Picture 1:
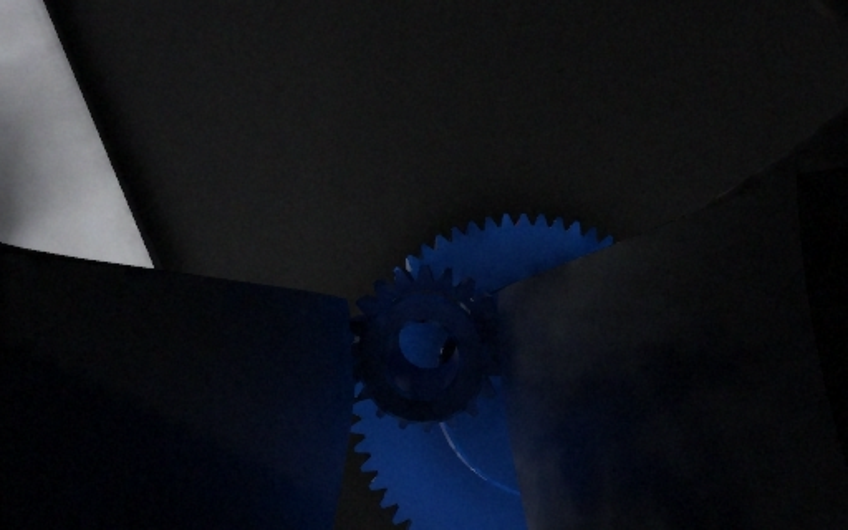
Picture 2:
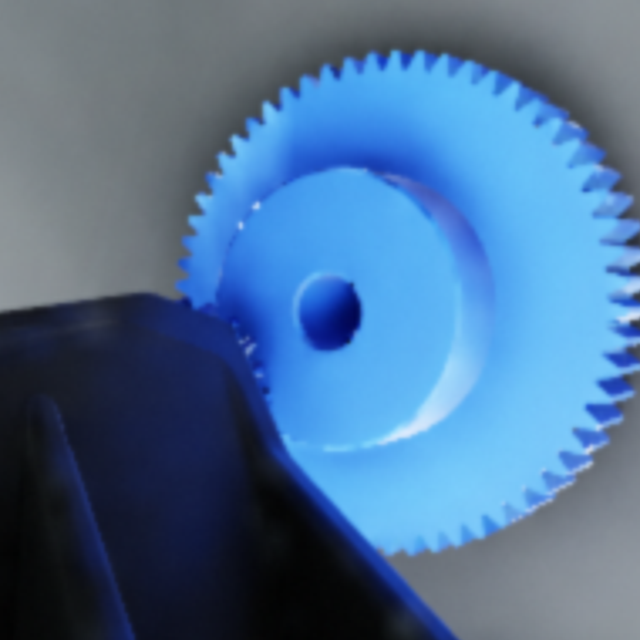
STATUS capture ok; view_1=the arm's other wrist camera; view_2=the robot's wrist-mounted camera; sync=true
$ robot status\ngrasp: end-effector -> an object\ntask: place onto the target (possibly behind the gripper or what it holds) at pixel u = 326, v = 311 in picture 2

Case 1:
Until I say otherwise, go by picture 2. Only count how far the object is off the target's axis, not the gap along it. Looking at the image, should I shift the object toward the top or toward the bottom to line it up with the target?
Shift it toward the top of the image.
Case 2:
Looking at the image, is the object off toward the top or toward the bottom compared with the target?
It's off toward the bottom of the image.
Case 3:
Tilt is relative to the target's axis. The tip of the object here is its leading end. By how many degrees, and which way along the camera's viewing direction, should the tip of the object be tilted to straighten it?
6.8° toward the camera
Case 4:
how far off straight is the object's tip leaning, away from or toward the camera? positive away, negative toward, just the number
+6.8°
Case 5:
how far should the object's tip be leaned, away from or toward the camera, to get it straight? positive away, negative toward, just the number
-6.8°
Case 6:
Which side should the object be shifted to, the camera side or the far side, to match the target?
The camera side, 18 mm.
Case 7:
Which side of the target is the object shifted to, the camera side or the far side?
The far side, 18 mm.
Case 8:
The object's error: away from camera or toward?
Away from the camera.
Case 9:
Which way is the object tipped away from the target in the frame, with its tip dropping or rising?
rising
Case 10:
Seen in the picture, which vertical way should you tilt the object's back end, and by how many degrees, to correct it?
Up, 13.5°
